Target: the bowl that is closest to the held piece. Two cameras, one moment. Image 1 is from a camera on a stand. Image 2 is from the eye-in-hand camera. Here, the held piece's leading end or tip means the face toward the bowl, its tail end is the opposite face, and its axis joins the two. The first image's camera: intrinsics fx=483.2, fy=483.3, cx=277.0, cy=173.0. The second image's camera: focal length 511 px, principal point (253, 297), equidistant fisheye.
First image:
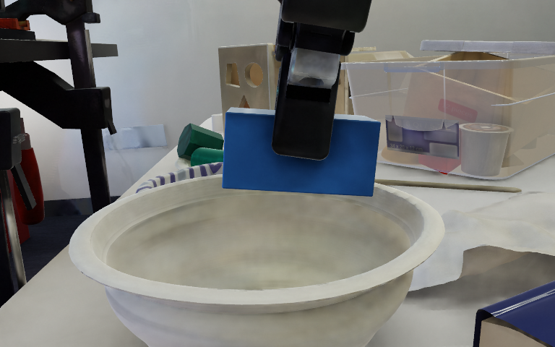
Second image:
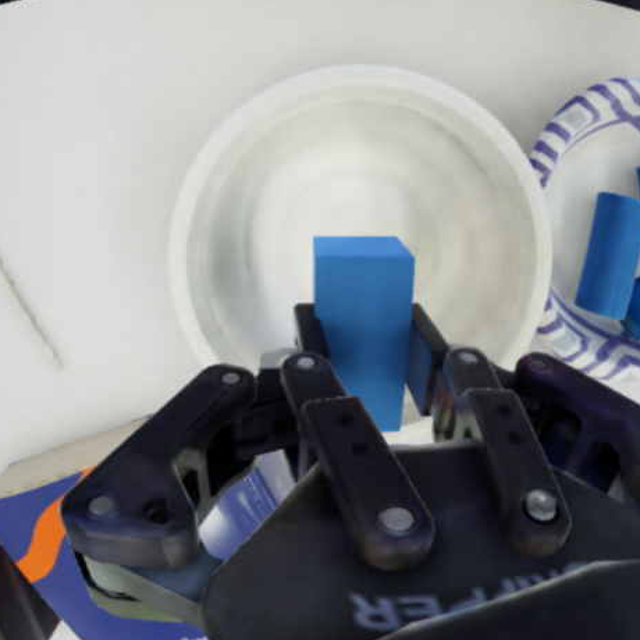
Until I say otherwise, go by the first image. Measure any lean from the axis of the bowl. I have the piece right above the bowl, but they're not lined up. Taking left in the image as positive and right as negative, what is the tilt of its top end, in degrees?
-6°
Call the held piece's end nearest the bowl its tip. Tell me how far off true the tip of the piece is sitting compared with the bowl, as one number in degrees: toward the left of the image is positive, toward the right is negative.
6°
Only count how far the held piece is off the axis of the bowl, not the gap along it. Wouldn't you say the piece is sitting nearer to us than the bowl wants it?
Yes
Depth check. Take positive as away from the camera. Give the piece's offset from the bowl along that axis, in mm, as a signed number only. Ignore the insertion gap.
-4.5
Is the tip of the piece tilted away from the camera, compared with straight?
No
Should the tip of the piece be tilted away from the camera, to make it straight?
Yes
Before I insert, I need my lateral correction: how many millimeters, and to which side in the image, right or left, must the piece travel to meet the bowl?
16.4 mm, left
